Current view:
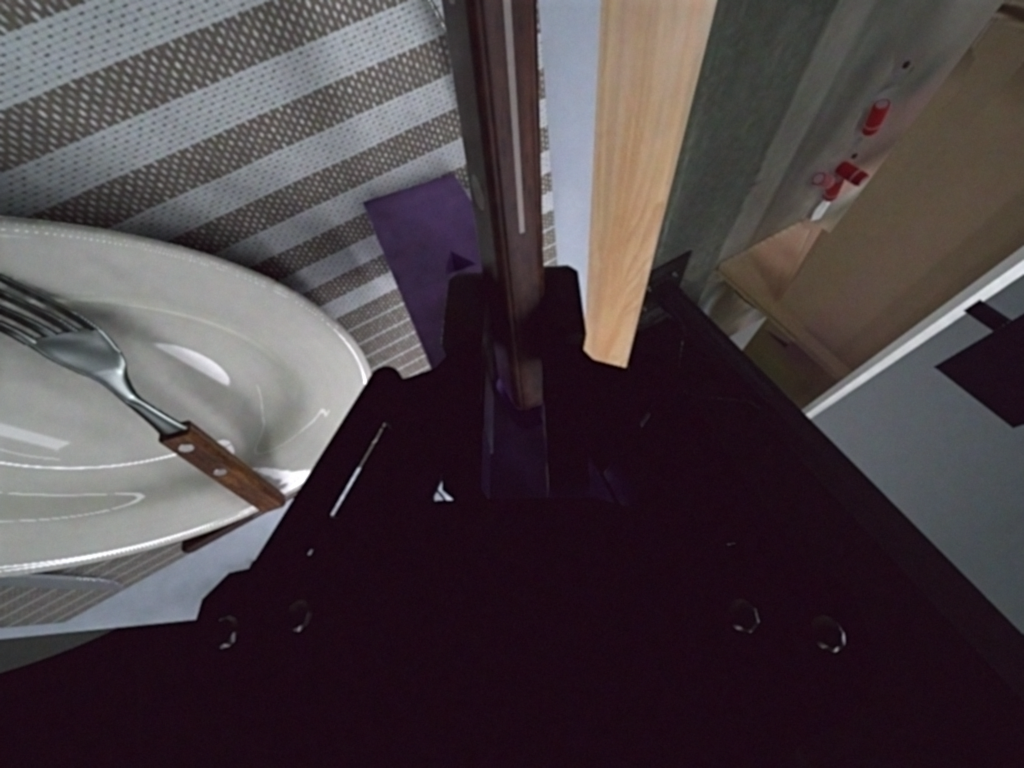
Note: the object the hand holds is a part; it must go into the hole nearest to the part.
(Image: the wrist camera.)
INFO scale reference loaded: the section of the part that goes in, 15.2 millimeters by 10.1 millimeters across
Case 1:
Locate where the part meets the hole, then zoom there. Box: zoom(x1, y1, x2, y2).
zoom(400, 260, 630, 490)
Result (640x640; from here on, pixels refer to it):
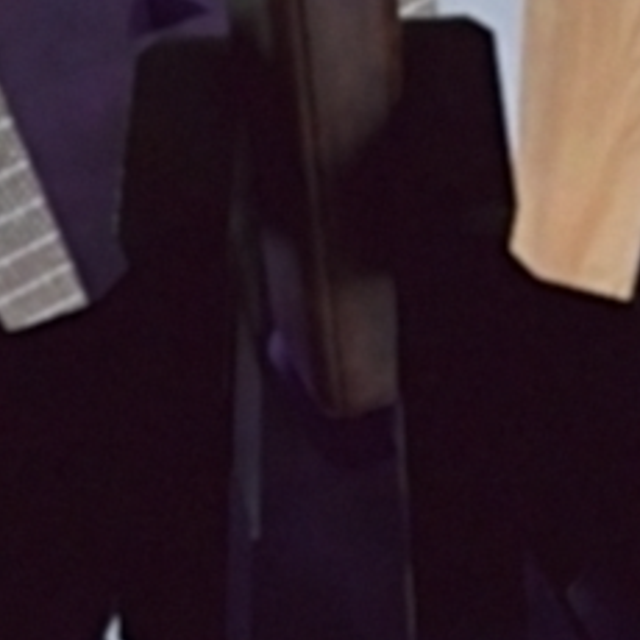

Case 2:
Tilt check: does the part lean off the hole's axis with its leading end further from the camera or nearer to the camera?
Nearer
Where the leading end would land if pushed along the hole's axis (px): (342, 379)

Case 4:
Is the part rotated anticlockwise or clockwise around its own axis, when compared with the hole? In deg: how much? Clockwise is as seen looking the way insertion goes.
0°
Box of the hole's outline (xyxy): [269, 291, 447, 468]

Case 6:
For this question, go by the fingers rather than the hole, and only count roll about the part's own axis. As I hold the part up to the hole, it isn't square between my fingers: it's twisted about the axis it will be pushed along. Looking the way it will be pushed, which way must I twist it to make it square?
Clockwise

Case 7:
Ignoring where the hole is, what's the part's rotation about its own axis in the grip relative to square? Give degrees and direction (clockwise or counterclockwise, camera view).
24° counterclockwise
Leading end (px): (341, 368)

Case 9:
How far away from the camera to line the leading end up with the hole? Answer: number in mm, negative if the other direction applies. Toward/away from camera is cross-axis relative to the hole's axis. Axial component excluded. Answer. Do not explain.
0.3
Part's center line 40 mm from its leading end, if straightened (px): (329, 107)
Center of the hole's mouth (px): (357, 376)
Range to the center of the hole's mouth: 11.6 cm
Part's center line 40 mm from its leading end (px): (314, 52)
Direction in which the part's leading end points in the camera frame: [0.07, 0.61, 0.79]
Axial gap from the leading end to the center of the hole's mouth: 2.5 mm
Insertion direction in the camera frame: [0.05, 0.49, 0.87]
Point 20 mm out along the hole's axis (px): (355, 273)

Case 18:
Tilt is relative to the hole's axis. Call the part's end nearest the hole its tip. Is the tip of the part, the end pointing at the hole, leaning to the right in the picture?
Yes
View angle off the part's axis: 37°
